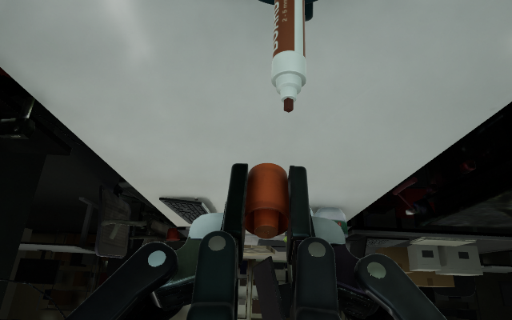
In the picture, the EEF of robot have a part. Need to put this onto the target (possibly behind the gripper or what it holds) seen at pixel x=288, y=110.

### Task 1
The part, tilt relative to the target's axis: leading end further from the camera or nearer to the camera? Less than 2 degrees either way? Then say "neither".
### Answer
Further
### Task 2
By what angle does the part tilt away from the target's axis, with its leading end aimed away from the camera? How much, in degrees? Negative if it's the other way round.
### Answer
26
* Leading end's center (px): (267, 177)
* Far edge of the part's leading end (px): (267, 190)
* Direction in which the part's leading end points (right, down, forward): [0.05, -0.67, 0.74]
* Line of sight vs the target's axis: 60 degrees
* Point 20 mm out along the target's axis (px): (288, 147)
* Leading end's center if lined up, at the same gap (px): (287, 177)
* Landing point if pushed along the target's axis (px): (269, 110)
